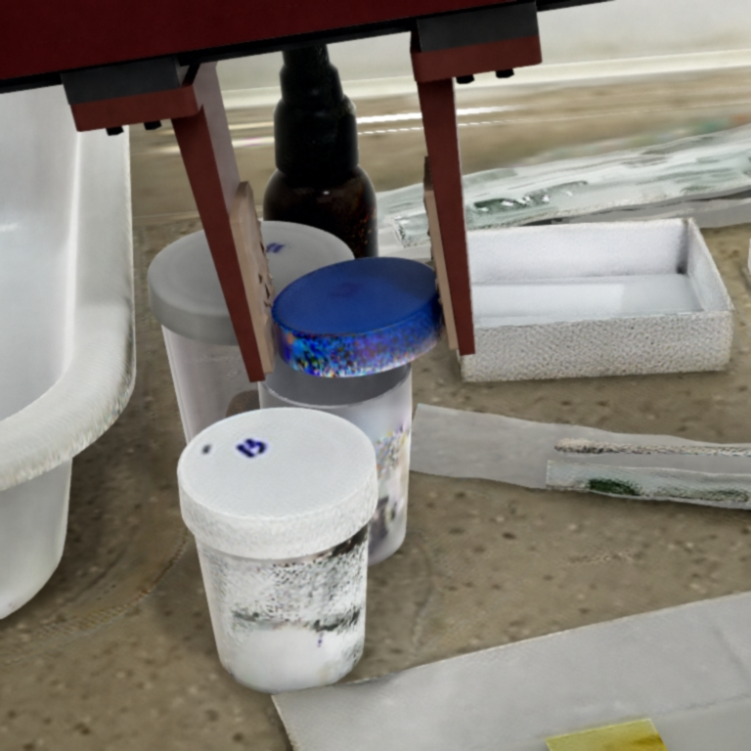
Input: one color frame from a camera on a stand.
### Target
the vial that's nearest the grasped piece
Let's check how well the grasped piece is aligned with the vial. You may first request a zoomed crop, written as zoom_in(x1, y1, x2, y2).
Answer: zoom_in(250, 160, 600, 510)
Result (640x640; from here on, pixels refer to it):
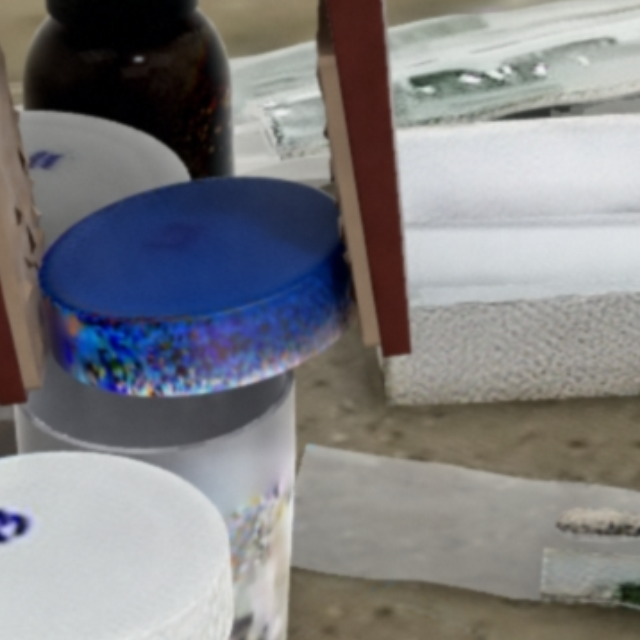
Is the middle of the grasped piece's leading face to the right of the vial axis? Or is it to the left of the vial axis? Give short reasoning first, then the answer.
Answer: Leading end at [206, 318], vial at [152, 376]
Gap along the axis ≈ 10.2 mm
Pushed straight on, it lands at [209, 386]
Its miss has a component of 56.4 px right
Scale that way ≈ 7.72 px/mm
Offset = 56.4 / 7.72 = 7.3 mm
=> Right
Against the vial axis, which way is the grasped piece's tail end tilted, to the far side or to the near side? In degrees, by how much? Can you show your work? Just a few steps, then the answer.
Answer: If it were straight, the grasped piece would be seen about 60° from end-on
It's seen about 63° from end-on
Its tail end leans 63 - 60 = 3° to the far side, so its leading end points to the near side
=> Far side, 3 degrees
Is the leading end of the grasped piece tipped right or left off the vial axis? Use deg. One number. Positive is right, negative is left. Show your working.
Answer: Leading end at [206, 318]
10 mm back along its center line: [193, 248]
If it were straight, that would be at [203, 248]
The difference has a component of 10.2 px left
At about 7.97 px/mm, that's 10.2 / 7.97 = 1.3 mm
Its tail end leans asin(1.3 / 10) = 7° that way, so its leading end points right
=> 7
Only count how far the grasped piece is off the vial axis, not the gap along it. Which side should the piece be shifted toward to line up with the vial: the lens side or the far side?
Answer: the far side
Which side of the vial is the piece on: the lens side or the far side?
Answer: the lens side
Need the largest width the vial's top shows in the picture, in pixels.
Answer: 280 px
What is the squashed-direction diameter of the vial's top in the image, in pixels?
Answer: 142 px
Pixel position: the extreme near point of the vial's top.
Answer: [155, 451]
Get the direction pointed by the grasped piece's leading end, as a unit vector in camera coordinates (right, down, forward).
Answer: [0.16, 0.86, 0.47]
